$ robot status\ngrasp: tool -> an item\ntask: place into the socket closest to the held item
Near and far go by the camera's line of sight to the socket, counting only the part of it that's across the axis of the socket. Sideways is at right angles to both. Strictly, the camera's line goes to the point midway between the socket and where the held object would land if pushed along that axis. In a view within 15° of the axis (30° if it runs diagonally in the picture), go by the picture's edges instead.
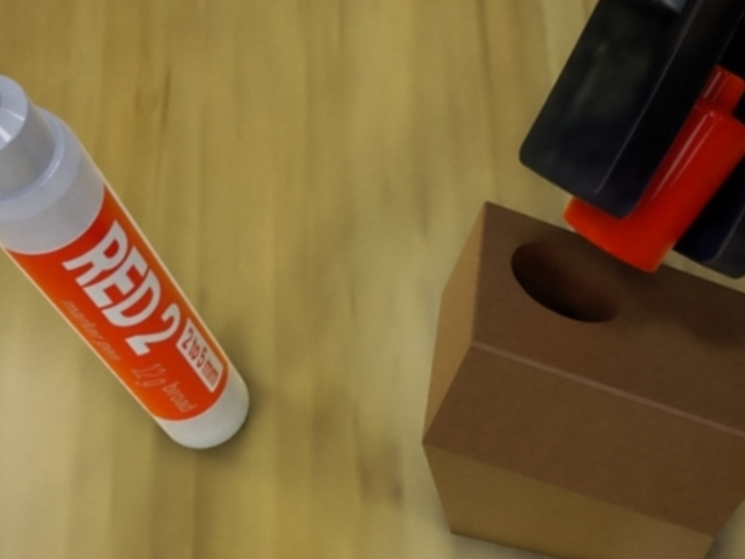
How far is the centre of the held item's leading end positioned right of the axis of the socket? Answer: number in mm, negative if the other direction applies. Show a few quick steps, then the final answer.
Leading end at [607, 243], socket at [566, 281]
Gap along the axis ≈ 9.1 mm
Pushed straight in, it lands at [581, 291]
Its miss has a component of 17.6 px right
Scale that way ≈ 6.82 px/mm
Offset = 17.6 / 6.82 = 2.6 mm
Final answer: 2.6
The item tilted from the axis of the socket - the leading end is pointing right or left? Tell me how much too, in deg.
Left, 4°
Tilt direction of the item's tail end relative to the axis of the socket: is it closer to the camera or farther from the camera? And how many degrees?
Farther, 20°
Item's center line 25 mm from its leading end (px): [706, 89]
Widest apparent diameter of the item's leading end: 110 px
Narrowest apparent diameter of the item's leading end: 17 px
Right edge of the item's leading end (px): [654, 272]
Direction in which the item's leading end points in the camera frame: [-0.49, 0.82, 0.28]
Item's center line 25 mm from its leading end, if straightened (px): [689, 95]
